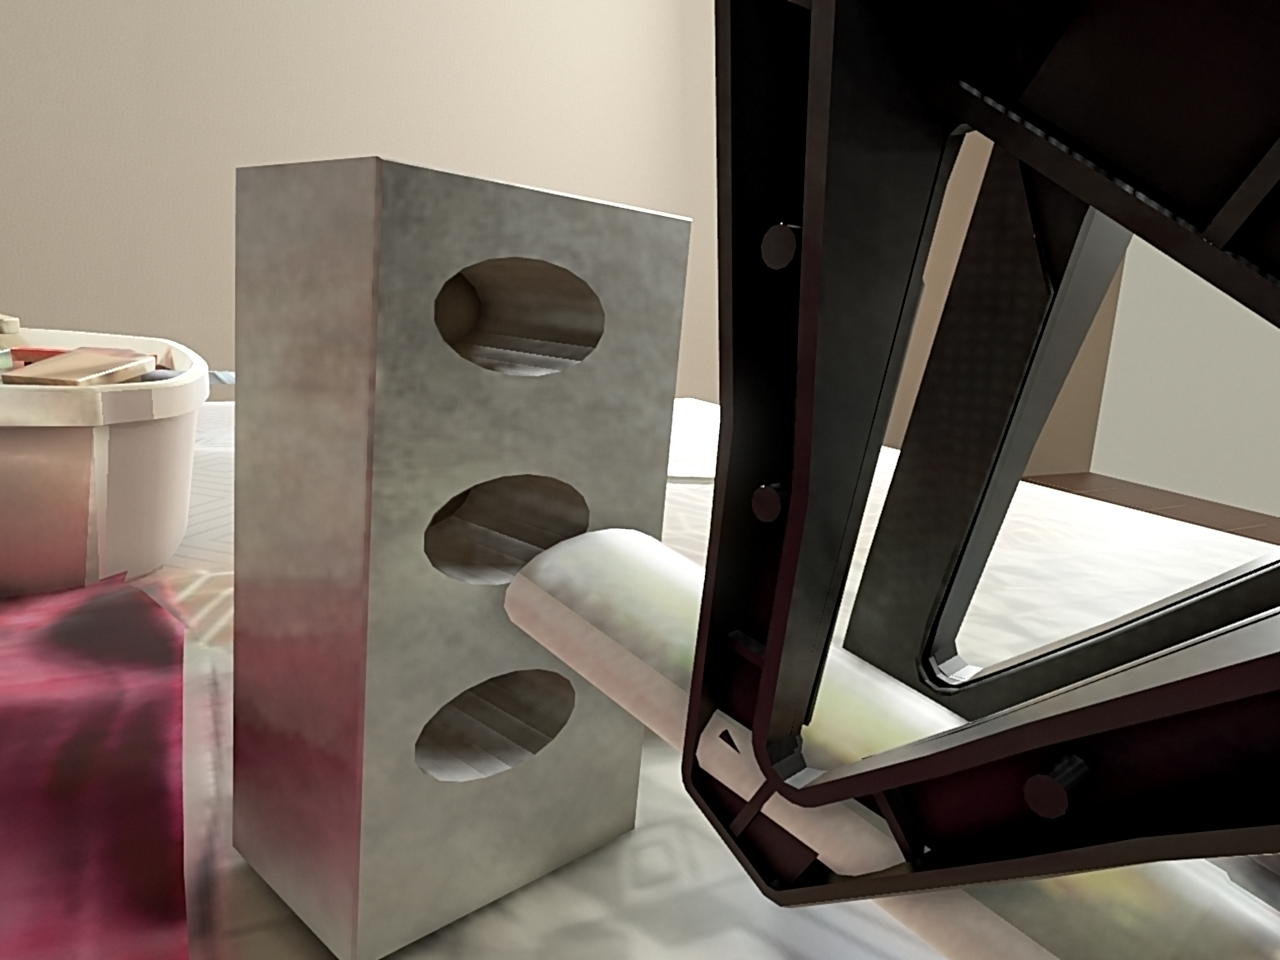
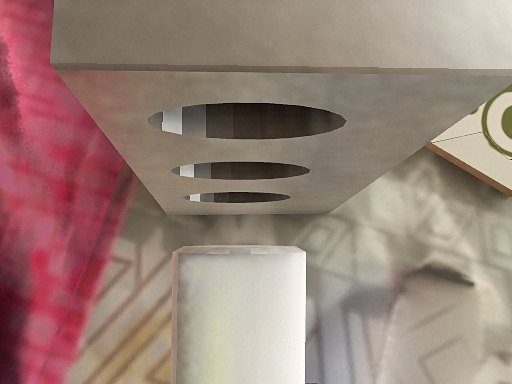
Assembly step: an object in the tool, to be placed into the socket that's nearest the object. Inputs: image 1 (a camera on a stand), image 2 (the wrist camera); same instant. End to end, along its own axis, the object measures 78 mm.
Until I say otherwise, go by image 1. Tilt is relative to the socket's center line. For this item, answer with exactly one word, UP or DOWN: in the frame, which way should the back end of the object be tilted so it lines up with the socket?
UP
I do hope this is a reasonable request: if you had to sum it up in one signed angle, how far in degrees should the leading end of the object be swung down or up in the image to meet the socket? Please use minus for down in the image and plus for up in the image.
-10°
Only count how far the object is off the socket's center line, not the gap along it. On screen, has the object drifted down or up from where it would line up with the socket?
Down
